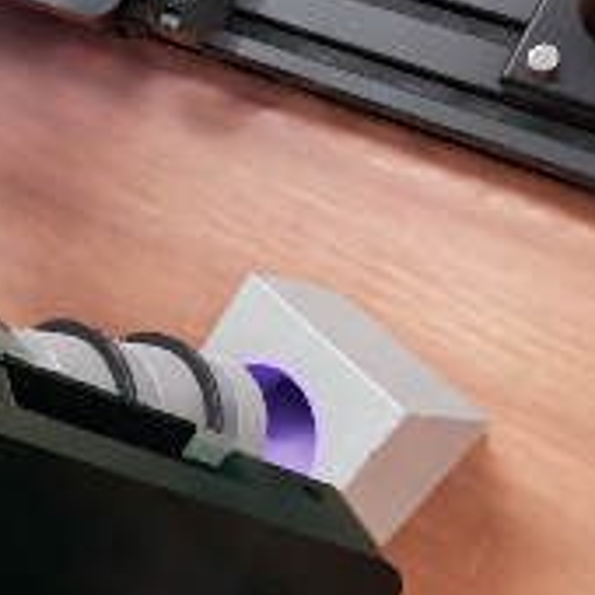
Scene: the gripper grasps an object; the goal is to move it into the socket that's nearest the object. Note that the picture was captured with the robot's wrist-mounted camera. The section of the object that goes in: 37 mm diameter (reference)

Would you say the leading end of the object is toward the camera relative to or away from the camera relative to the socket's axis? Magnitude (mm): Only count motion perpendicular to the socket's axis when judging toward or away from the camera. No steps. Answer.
away, 0.9 mm
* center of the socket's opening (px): (250, 440)
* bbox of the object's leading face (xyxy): [149, 353, 267, 491]
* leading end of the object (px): (205, 422)
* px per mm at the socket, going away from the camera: 2.9
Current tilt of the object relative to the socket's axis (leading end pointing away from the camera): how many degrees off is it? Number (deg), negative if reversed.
8
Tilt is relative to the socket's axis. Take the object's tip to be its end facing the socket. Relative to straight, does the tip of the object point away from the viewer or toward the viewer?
away
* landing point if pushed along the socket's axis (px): (248, 425)
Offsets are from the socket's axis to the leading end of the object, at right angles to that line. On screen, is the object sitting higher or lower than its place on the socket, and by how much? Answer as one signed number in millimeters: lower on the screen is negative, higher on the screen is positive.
+4.0 mm
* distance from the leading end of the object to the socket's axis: 4.1 mm
